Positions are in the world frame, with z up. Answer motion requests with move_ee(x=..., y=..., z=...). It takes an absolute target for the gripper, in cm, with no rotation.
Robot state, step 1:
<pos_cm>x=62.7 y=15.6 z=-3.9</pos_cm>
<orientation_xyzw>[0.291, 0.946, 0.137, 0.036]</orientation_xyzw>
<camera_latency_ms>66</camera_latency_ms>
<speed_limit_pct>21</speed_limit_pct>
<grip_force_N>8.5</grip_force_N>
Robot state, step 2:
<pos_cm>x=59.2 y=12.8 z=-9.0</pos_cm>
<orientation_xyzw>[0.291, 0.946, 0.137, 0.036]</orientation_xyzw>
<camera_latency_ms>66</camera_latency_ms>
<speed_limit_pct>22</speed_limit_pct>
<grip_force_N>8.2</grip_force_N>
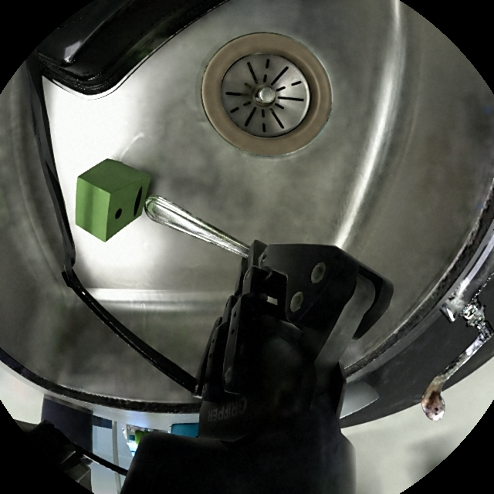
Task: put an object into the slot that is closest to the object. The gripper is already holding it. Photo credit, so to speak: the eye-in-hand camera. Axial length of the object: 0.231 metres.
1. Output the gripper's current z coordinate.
-9.0

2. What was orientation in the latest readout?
[0.291, 0.946, 0.137, 0.036]
